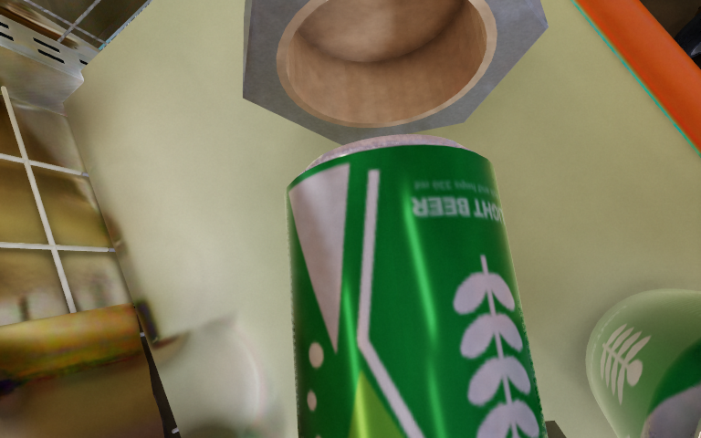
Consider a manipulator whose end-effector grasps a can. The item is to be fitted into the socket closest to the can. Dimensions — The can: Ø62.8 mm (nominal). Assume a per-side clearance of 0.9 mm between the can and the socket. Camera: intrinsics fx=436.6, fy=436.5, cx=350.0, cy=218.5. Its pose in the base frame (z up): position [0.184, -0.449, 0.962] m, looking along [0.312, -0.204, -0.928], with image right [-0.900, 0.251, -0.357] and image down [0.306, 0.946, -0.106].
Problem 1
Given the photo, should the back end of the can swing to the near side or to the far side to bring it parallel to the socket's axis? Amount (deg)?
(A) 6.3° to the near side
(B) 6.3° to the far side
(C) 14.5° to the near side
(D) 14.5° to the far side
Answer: A
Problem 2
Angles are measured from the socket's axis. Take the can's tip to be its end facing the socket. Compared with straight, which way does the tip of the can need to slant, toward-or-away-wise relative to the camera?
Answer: Away from the camera
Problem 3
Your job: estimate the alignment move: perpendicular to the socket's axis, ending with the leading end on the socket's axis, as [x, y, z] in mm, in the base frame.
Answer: [-5.6, -0.3, 3.8]
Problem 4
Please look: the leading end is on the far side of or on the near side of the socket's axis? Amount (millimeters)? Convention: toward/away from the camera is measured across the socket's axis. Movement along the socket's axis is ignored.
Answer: Far side, 5.1 mm
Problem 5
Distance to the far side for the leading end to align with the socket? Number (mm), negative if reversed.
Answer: -5.1
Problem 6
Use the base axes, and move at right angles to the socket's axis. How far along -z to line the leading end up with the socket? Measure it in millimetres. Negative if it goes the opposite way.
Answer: -3.8
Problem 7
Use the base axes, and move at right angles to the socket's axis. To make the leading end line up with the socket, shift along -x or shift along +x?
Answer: -x
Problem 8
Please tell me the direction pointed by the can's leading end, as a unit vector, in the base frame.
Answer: [-0.12, -0.99, -0.12]
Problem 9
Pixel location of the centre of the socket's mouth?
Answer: (385, 66)
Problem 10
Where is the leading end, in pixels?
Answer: (385, 170)
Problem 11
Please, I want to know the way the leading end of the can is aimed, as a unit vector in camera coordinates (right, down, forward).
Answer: [-0.10, -0.96, 0.27]
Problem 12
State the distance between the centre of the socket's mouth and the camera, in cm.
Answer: 15.2 cm
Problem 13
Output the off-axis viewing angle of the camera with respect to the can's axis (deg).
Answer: 68.5°
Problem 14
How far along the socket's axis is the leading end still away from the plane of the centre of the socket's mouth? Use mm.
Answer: 35.4 mm
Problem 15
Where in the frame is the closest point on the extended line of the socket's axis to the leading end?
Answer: (398, 160)
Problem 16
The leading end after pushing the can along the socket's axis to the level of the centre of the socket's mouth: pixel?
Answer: (373, 78)
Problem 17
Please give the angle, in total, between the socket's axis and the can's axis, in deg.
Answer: 6.3°
